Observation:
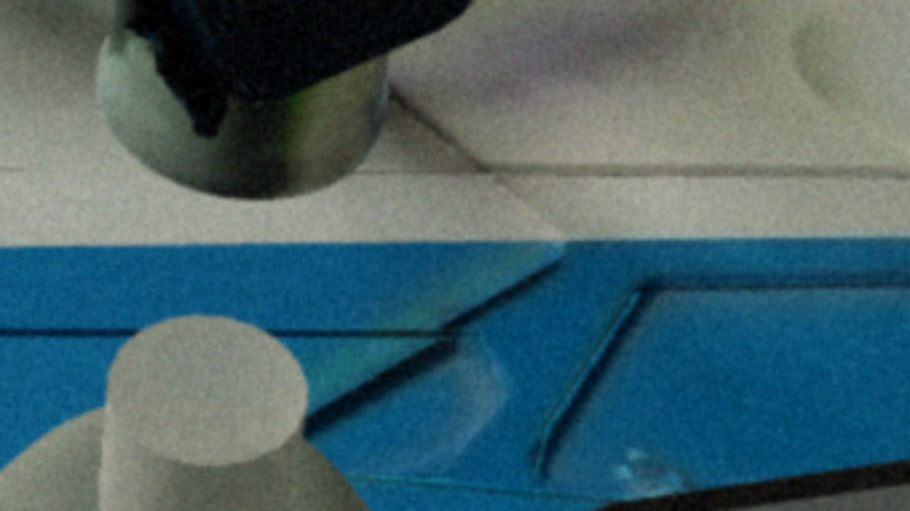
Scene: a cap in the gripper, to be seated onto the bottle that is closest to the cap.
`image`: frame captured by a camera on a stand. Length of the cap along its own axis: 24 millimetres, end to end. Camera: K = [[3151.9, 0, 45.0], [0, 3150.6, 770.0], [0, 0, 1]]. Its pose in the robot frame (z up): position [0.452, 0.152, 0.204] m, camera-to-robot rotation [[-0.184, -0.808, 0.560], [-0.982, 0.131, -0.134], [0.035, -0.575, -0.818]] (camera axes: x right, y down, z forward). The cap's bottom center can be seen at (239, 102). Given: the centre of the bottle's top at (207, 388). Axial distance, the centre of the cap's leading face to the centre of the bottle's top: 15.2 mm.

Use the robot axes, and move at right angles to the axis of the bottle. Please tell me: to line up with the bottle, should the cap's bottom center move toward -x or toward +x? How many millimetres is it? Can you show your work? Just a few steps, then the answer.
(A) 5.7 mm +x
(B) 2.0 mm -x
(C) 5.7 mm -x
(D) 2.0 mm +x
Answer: Move to the right ≈ 0.0 mm, along [-0.29, -0.96, 0.00]
Move further from the camera ≈ -5.9 mm, along [0.96, -0.29, 0.00]
x: 0.0 × -0.29 + -5.9 × 0.96 = -5.7 mm
So: C

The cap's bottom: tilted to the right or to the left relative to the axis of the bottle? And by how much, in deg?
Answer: 3 degrees left

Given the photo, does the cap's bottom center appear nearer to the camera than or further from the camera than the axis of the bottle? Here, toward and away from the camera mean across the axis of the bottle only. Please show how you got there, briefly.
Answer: Bottom at (239, 102), bottle at (207, 388)
Gap along the axis ≈ 15.2 mm
Pushed straight on, it lands at (216, 309)
Its miss has a component of 79.6 px further from the camera
Scale that way ≈ 13.59 px/mm
Offset = 79.6 / 13.59 = 5.9 mm
So: further

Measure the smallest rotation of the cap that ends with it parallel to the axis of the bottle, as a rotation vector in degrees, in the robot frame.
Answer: [-3, -2, 0]

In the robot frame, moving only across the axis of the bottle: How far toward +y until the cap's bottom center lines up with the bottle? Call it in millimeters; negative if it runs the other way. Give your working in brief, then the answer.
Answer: Move to the right ≈ 0.0 mm, along [-0.29, -0.96, 0.00]
Move further from the camera ≈ -5.9 mm, along [0.96, -0.29, 0.00]
y: 0.0 × -0.96 + -5.9 × -0.29 = 1.7 mm
So: 1.7

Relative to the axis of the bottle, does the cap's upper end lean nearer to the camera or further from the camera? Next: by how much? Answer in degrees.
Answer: 3 degrees further

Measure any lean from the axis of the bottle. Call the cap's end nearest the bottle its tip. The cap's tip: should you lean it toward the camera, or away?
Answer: away

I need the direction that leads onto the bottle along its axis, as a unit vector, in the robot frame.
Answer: [0.00, 0.00, -1.00]
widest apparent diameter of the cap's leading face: 290 px
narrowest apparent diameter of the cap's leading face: 191 px
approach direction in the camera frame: [-0.03, 0.57, 0.82]
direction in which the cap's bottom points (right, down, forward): [-0.08, 0.61, 0.79]
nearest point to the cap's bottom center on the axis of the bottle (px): (231, 183)
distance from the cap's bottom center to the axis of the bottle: 5.9 mm
